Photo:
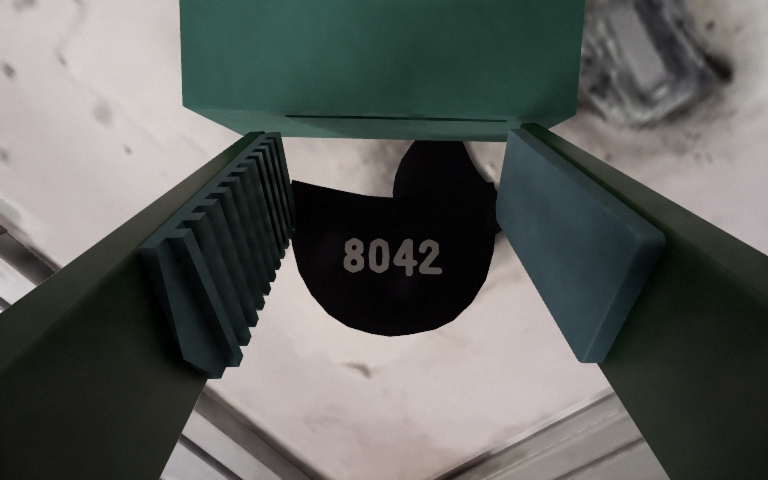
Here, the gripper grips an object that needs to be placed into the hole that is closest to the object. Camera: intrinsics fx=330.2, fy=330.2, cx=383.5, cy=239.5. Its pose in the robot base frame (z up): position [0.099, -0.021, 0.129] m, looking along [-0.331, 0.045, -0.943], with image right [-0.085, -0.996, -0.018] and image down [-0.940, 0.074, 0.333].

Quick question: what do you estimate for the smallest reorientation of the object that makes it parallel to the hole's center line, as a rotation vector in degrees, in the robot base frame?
[-1, -10, 0]

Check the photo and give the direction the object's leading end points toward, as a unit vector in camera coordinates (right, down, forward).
[0.03, -1.00, 0.07]

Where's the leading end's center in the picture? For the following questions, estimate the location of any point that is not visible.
(392, 179)

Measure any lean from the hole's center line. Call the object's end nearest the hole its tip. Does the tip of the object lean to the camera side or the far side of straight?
It leans to the far side, by 10°.

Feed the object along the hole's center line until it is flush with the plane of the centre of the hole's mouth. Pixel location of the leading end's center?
(394, 122)

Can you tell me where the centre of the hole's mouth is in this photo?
(395, 118)

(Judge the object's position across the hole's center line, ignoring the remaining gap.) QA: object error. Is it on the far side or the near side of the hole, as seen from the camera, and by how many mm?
Far side, 4 mm

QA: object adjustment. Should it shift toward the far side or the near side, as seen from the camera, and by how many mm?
Near side, 4 mm

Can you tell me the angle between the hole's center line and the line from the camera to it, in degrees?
75°

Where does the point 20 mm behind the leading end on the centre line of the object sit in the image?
(390, 256)
